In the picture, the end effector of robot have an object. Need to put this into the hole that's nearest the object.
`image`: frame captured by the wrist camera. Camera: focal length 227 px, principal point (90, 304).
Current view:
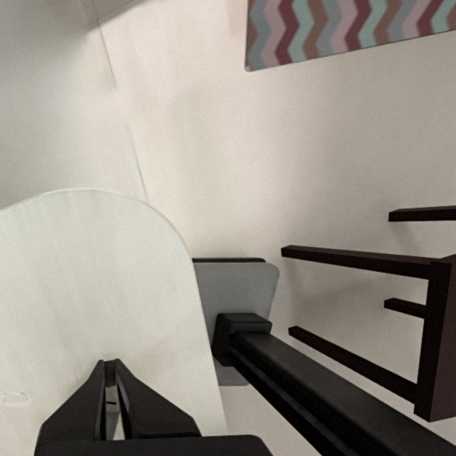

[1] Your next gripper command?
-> Tilt the object's back end 14° to the right and 5° further from the camera, pivoting on its leading end. Turn it 9° clockwise, as seen from its back end. Move the object 1.6 mm to the right and 2.8 mm further from the camera. Then guide it straight in.
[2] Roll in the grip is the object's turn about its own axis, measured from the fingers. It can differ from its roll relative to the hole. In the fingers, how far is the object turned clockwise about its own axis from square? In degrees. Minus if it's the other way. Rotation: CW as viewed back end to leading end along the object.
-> -9
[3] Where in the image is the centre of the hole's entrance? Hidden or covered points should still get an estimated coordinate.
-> (109, 402)
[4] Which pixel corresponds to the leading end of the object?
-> (111, 386)
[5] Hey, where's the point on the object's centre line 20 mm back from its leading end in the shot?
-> (108, 361)
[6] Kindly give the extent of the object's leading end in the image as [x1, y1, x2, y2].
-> [104, 384, 117, 388]
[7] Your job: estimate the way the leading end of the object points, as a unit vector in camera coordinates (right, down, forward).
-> [0.11, 0.93, 0.35]
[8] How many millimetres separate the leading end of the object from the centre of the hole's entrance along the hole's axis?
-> 16.0 mm
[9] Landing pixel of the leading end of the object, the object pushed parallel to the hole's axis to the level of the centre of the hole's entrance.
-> (106, 404)
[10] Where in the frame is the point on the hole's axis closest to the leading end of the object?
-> (113, 384)
